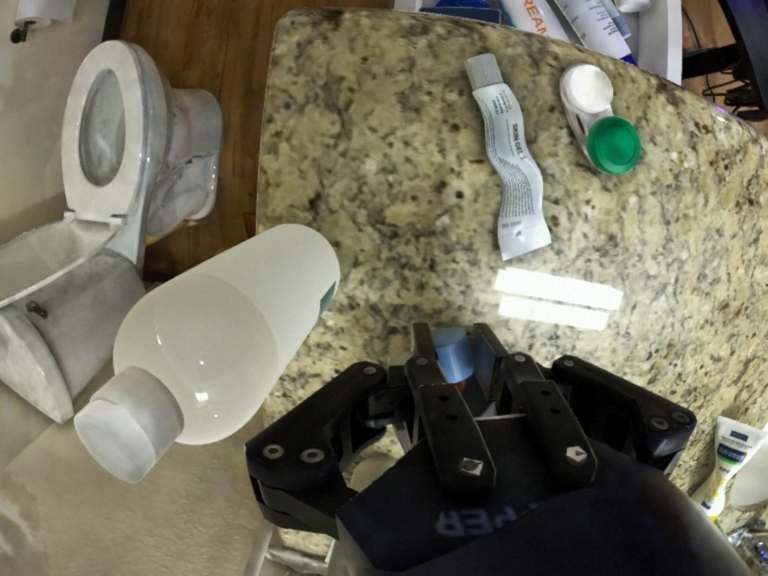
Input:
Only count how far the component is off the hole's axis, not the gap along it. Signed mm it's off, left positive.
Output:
-7.0 mm
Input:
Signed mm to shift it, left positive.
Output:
7.0 mm
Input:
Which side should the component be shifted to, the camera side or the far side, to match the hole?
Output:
The far side, 2.9 mm.
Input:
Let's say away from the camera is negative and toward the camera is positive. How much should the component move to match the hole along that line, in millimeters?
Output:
-2.9 mm
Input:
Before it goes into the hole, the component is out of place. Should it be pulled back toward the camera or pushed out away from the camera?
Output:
Pushed out
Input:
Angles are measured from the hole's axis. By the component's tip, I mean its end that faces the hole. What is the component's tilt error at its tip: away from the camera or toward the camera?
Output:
The tip is off by 3° toward the camera.
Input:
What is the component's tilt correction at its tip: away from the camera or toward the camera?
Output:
The tip needs 3° away from the camera.
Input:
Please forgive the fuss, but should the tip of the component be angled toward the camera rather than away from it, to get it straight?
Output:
No
